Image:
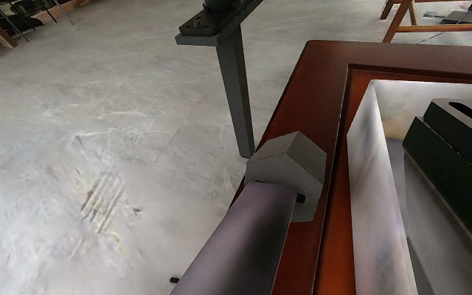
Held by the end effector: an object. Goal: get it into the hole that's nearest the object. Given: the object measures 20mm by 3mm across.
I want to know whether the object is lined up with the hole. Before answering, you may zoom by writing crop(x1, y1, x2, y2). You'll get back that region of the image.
crop(210, 100, 380, 270)
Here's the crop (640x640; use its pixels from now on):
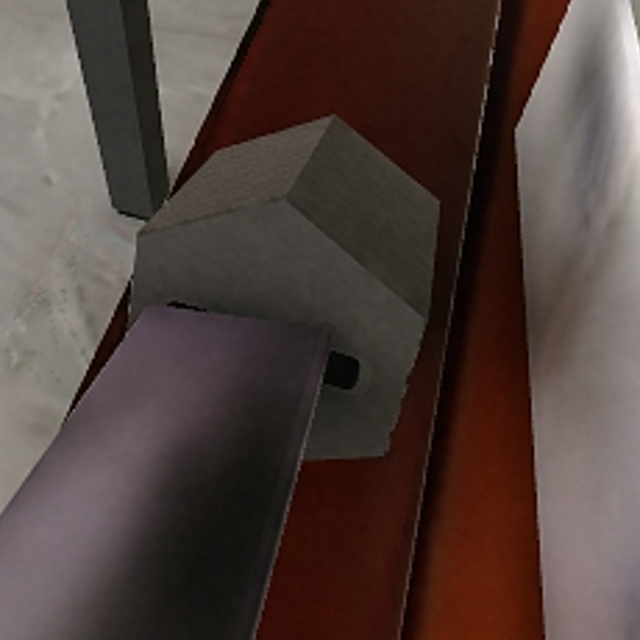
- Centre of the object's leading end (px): (233, 327)
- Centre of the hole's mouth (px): (257, 343)
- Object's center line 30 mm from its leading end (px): (125, 549)
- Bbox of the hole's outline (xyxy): [163, 298, 363, 393]
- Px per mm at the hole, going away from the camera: 7.6
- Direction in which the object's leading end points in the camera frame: [0.42, -0.36, 0.84]
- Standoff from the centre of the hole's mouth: 1.4 mm
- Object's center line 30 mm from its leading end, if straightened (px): (117, 540)
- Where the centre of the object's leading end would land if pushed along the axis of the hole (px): (237, 321)
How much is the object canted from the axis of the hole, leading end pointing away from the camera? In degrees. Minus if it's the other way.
-1
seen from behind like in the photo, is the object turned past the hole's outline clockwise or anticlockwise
anticlockwise
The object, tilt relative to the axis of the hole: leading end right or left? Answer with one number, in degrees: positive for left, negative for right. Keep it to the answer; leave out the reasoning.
1
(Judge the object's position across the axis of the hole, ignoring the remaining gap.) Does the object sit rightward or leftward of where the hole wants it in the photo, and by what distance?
Leftward, 2.9 mm
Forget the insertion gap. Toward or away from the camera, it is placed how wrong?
Too much toward the camera
